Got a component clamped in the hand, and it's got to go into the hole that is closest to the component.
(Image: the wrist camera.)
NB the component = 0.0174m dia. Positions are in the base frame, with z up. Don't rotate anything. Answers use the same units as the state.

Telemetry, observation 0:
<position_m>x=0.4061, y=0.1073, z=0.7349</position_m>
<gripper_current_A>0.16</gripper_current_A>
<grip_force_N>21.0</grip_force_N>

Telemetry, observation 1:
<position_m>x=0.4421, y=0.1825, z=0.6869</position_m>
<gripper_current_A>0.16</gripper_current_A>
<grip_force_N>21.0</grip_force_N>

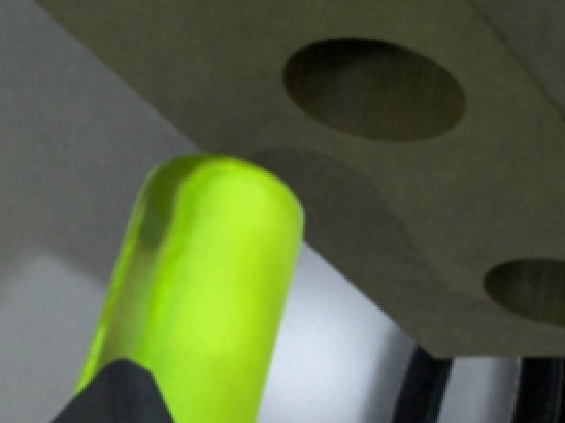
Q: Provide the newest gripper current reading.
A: 0.16 A
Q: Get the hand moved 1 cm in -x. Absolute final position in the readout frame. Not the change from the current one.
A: x=0.4321, y=0.1825, z=0.6869
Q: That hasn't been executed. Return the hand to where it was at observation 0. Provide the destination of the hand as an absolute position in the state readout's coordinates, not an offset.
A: x=0.4061, y=0.1073, z=0.7349
